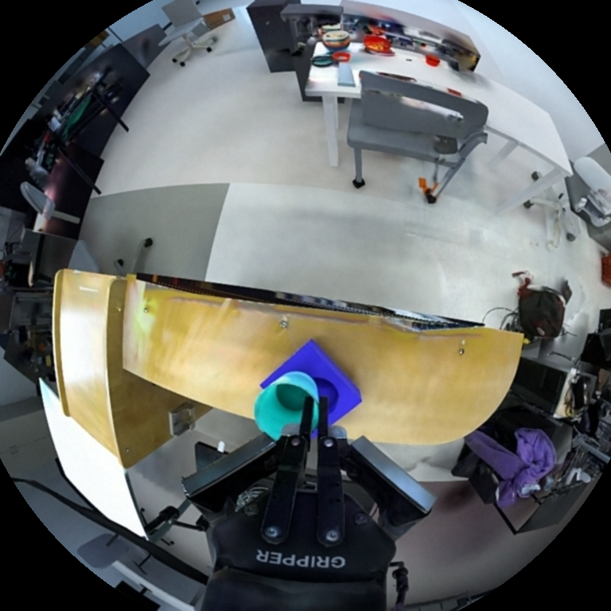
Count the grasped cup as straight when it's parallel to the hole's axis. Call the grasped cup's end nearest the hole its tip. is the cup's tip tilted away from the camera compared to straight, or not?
yes

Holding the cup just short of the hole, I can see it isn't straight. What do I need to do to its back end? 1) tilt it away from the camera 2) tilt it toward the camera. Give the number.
1

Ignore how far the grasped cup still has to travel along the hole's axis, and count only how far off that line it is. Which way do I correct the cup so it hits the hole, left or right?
right

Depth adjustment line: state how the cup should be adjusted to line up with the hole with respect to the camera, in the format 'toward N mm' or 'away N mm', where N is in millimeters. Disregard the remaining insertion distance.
away 5.4 mm

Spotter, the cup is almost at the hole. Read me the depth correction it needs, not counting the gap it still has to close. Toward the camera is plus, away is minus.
-5.4 mm
